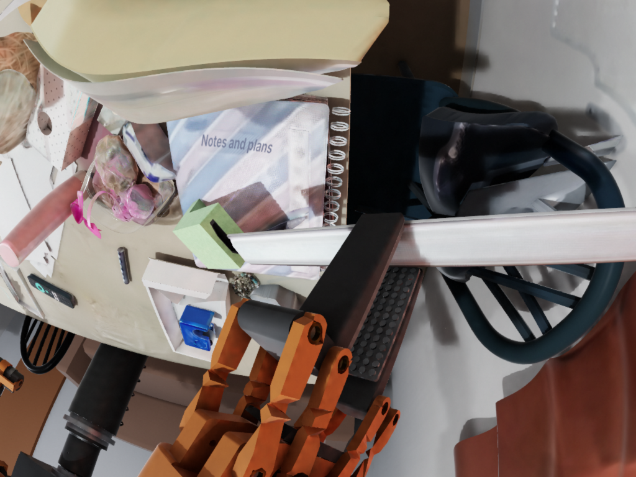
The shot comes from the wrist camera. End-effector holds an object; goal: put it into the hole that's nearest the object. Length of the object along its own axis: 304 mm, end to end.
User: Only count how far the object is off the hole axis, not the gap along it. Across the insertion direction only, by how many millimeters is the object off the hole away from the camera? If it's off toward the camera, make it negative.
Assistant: -7.2 mm
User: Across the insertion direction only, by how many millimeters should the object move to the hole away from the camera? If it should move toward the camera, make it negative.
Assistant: +7.2 mm
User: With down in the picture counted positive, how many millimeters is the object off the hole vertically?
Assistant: 9.8 mm
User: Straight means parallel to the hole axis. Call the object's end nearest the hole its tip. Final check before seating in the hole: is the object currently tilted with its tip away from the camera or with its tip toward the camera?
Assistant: It is tilted with its tip 5.5° toward the camera.
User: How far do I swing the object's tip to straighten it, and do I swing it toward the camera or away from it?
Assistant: 5.5°, away from the camera
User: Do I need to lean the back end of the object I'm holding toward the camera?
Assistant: Yes.
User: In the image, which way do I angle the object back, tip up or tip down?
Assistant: Tip down
